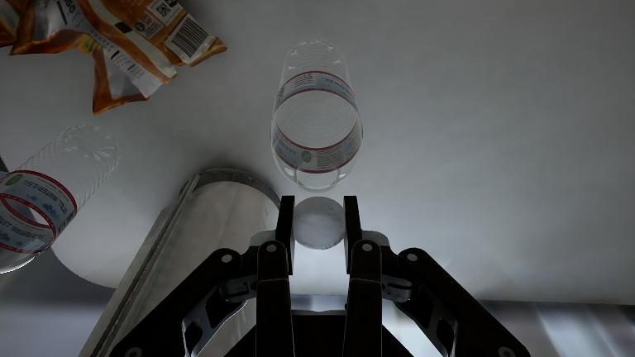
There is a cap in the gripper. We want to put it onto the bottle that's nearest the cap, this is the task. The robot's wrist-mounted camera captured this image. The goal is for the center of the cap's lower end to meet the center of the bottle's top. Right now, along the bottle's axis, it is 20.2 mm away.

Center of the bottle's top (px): (316, 184)
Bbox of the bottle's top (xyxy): [296, 167, 336, 200]
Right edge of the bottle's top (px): (336, 184)
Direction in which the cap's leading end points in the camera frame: [0.01, -0.57, 0.82]
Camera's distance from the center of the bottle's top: 20.5 cm
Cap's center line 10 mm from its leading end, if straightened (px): (318, 230)
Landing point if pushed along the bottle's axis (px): (319, 194)
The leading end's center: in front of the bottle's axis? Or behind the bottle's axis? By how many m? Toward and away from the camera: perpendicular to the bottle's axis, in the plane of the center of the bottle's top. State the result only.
Behind, 0.0068 m
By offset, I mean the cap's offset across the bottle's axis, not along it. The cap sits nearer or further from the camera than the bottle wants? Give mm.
Further, 6.8 mm.
